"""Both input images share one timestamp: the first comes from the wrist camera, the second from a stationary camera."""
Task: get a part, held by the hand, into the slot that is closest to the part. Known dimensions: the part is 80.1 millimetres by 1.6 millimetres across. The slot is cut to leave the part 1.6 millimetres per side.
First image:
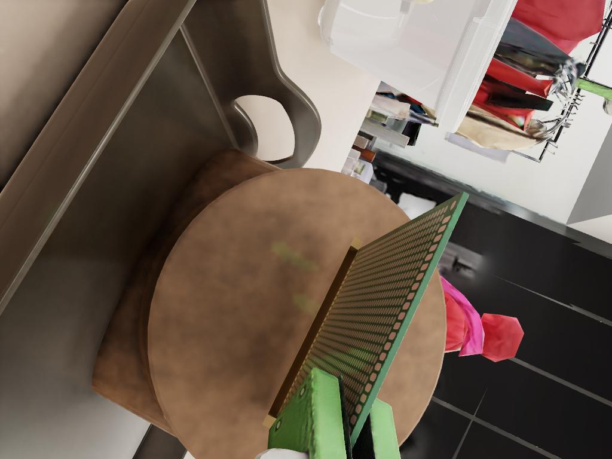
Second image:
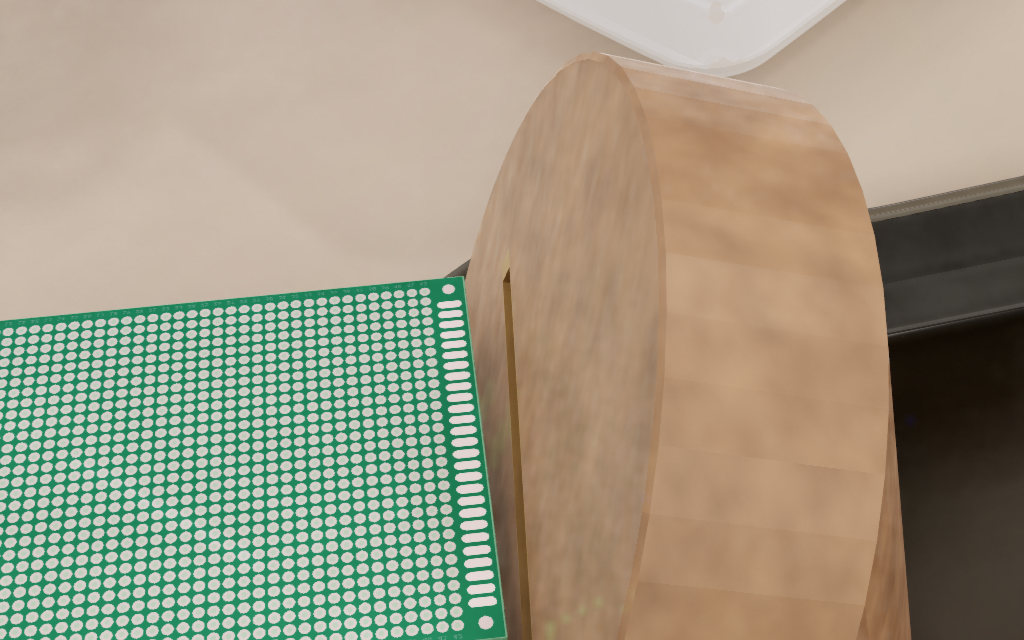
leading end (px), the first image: [320, 330]
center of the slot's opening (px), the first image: [315, 328]
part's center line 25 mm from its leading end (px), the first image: [329, 332]
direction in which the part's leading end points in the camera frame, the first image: [-0.11, 0.15, 0.98]
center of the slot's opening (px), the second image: [516, 445]
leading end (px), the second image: [484, 442]
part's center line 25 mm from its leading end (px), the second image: [347, 456]
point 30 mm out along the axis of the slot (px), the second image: [355, 424]
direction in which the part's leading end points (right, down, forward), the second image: [0.99, -0.10, 0.06]
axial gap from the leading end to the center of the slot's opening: 0.61 cm
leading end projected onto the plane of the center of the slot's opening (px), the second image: [515, 446]
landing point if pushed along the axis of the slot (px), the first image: [314, 328]

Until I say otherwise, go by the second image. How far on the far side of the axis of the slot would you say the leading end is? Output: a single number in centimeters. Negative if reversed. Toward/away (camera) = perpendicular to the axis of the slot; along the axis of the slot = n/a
+0.01

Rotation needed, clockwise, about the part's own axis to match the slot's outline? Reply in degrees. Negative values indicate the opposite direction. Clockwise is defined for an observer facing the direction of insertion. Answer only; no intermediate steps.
+0.8

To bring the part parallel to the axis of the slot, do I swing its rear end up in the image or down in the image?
up

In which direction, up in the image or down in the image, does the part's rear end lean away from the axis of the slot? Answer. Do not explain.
down

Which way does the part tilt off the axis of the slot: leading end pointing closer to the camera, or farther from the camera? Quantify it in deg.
12.1° closer

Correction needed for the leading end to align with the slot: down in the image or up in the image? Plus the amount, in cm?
0.02 cm up
